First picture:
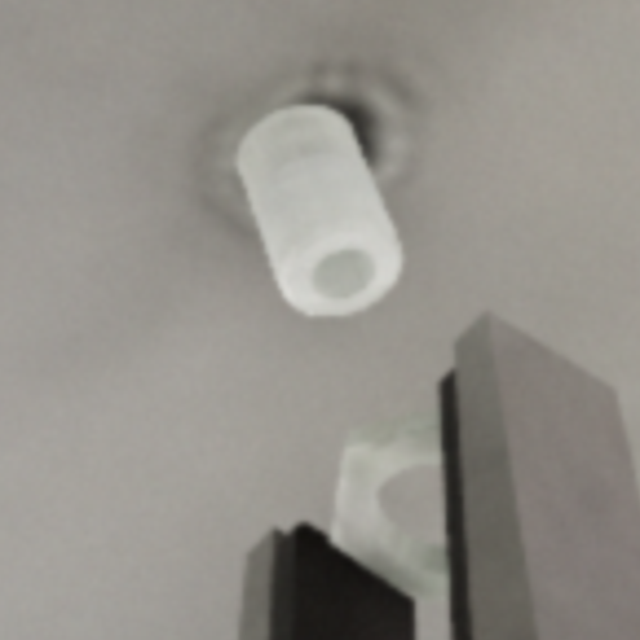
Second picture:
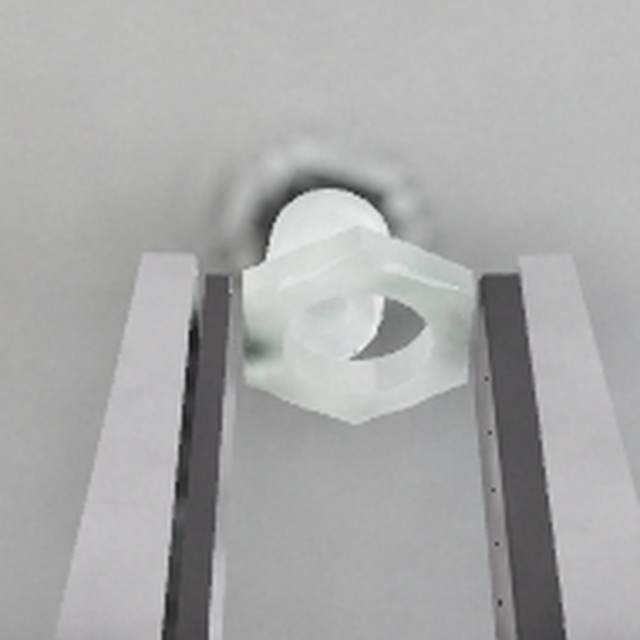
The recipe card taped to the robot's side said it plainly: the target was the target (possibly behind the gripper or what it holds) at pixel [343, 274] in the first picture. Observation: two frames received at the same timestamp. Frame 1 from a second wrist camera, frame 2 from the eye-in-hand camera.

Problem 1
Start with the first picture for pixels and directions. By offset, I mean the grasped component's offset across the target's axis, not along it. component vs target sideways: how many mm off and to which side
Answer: 1 mm, right

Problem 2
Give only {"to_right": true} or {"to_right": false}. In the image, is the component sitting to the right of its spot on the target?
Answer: {"to_right": true}

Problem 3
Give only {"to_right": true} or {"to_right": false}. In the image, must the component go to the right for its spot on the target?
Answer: {"to_right": false}

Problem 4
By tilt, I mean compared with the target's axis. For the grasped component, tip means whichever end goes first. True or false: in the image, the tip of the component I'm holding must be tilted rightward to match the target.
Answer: False

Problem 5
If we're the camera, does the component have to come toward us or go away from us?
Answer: toward us

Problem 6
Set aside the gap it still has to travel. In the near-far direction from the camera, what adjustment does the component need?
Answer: Move it nearer the camera.

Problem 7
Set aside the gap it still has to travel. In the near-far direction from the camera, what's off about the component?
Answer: It's too far from the camera.

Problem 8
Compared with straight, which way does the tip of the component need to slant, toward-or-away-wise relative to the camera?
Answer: Toward the camera

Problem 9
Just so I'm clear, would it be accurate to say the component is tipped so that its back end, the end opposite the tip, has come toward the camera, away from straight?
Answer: Yes
